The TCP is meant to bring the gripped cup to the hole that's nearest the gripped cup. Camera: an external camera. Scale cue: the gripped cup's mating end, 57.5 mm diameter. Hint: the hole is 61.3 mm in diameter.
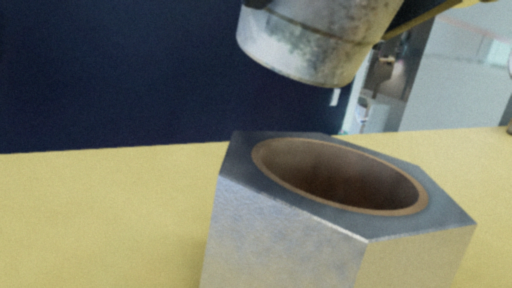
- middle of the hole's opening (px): (336,168)
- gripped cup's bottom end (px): (292,59)
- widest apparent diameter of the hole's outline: 165 px
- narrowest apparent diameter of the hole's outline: 55 px
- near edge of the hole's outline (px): (337,203)
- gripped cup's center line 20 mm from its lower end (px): (312,9)
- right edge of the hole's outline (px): (418,188)
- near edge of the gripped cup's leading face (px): (280,76)
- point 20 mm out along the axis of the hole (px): (350,119)
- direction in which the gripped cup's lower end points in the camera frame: [-0.32, 0.81, 0.50]
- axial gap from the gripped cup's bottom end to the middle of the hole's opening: 35.6 mm
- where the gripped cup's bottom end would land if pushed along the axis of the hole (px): (274,143)
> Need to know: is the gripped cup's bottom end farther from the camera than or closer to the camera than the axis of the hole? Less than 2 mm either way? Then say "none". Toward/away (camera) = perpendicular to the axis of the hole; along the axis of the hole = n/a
farther
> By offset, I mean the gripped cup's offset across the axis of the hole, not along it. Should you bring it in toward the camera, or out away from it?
In toward the camera
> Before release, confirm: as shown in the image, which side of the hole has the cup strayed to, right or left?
Left
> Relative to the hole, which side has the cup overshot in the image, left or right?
Left
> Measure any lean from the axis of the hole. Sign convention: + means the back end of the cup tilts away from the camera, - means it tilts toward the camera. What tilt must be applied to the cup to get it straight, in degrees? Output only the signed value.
+10
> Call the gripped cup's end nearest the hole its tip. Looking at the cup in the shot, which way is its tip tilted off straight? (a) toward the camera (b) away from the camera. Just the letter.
b
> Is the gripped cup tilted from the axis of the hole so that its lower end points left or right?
left
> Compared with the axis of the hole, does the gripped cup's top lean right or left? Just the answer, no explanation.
right
